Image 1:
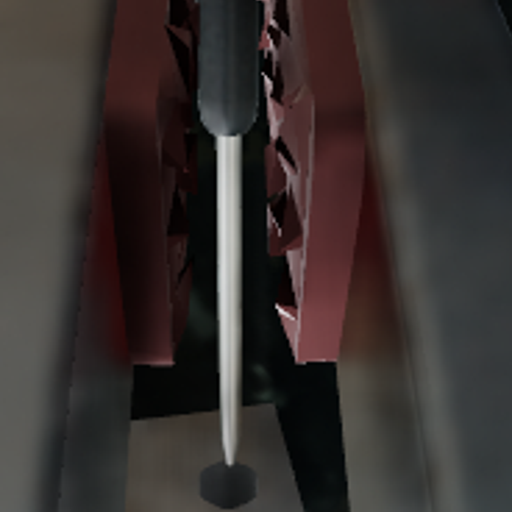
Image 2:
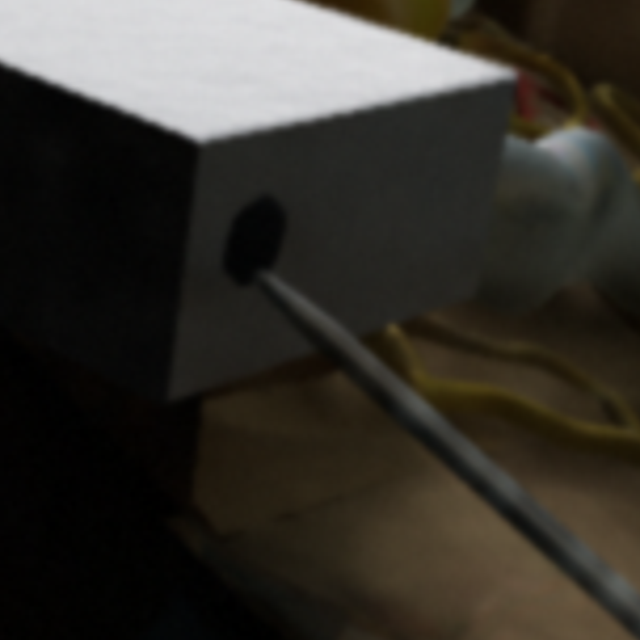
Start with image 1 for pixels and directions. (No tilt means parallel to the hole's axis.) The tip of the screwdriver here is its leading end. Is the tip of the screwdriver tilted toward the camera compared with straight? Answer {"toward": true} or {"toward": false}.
{"toward": true}
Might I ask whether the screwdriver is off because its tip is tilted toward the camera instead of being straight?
Yes
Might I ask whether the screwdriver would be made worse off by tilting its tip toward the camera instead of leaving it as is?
Yes
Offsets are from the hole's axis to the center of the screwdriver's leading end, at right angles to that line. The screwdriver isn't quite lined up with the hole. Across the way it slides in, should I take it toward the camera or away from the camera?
toward
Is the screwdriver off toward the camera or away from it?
away
